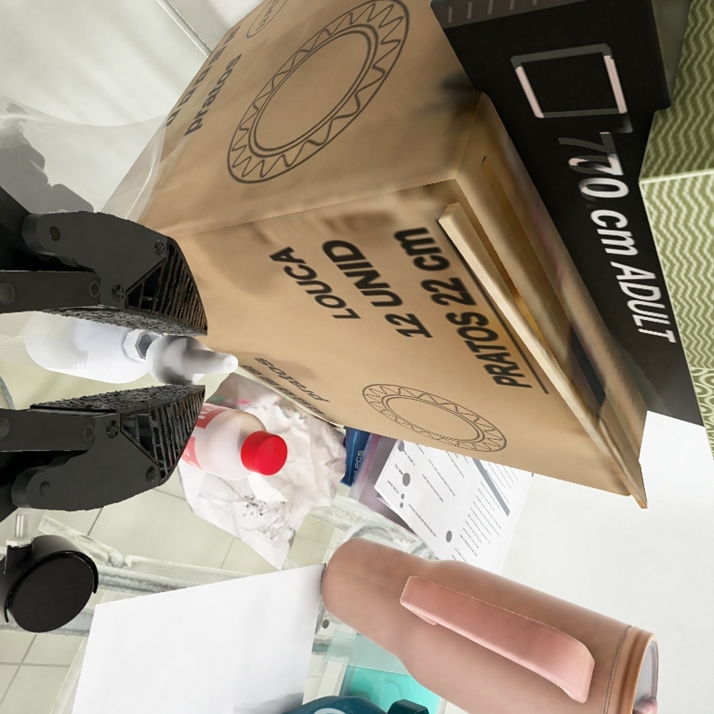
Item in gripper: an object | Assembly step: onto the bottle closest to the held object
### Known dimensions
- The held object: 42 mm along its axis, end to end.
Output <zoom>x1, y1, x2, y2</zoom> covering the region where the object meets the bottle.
<zoom>90, 230, 270, 410</zoom>
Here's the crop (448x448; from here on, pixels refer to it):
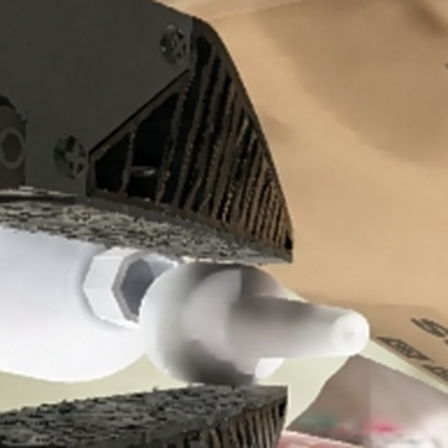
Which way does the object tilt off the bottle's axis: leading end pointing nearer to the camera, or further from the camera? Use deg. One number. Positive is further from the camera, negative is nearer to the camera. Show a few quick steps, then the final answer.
Leading end at (195, 322)
30 mm back along its center line: (302, 329)
If it were straight, that would be at (298, 333)
The difference has a component of 4.3 px further from the camera
At about 6.25 px/mm, that's 4.3 / 6.25 = 0.7 mm
Its rear end leans asin(0.7 / 30) = 1° that way, so its leading end points nearer to the camera
Answer: -1
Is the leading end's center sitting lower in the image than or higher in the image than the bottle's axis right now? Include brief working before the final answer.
Leading end at (195, 322), bottle at (154, 287)
Gap along the axis ≈ 22.0 mm
Pushed straight on, it lands at (132, 315)
Its miss has a component of 29.4 px toward the bottom of the picture
Scale that way ≈ 5.81 px/mm
Offset = 29.4 / 5.81 = 5.1 mm
Answer: Lower
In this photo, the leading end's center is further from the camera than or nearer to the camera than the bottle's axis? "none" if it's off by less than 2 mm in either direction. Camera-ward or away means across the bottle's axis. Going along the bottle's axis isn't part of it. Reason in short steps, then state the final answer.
Leading end at (195, 322), bottle at (154, 287)
Gap along the axis ≈ 22.0 mm
Pushed straight on, it lands at (132, 315)
Its miss has a component of 19.1 px nearer to the camera
Scale that way ≈ 5.75 px/mm
Offset = 19.1 / 5.75 = 3.3 mm
Answer: Nearer
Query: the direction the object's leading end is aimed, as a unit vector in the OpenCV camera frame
[-0.76, -0.03, 0.65]
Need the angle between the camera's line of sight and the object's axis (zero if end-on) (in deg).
29
